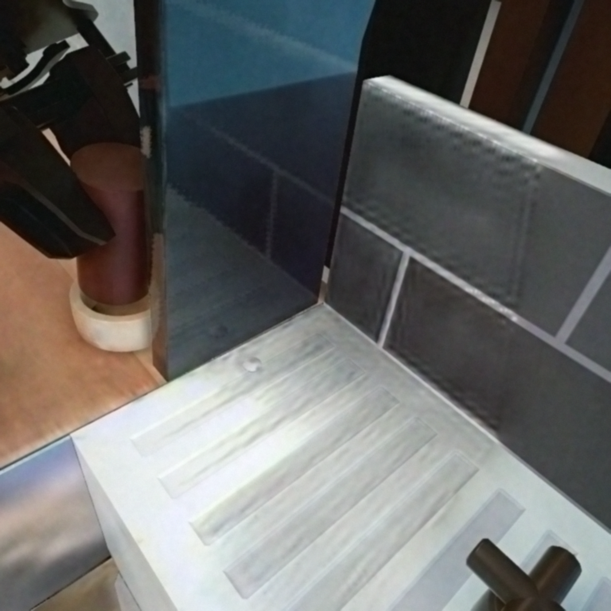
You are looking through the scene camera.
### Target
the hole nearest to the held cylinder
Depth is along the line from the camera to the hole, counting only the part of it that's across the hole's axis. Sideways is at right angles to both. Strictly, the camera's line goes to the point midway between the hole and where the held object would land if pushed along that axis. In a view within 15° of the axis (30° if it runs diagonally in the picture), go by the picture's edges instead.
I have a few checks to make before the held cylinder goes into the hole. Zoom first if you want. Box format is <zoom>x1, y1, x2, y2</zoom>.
<zoom>0, 150, 270, 420</zoom>
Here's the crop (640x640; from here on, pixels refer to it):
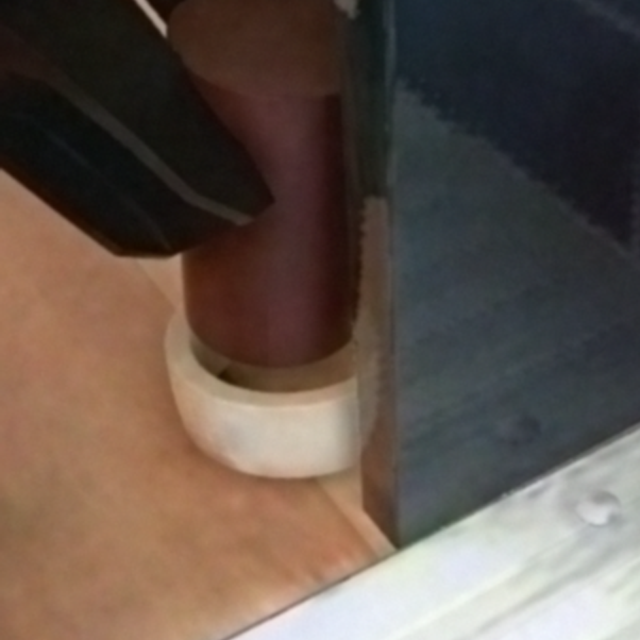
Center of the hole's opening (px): [296, 324]
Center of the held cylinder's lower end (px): [276, 307]
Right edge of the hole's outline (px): [397, 311]
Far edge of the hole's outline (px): [286, 266]
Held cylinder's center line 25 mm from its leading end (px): [277, 187]
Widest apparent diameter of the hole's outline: 209 px
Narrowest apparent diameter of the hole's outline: 124 px
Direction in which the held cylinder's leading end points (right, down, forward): [-0.27, 0.67, 0.69]
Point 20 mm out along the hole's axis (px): [280, 225]
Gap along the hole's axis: 5.9 mm
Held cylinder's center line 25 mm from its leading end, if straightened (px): [253, 174]
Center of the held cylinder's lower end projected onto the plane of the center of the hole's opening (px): [280, 335]

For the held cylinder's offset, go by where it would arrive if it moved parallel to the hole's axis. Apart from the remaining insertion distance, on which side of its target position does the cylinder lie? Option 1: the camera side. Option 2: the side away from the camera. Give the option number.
1

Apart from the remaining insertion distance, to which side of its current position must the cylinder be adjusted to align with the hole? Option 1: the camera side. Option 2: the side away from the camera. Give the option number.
2

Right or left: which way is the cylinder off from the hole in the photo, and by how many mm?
Left, 2.6 mm

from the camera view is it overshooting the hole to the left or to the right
to the left

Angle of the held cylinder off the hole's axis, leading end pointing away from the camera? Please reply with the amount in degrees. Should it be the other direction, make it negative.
+8

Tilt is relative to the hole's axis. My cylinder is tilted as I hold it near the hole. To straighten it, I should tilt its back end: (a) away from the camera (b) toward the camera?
a

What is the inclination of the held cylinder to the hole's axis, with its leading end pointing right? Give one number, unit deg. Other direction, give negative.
-7
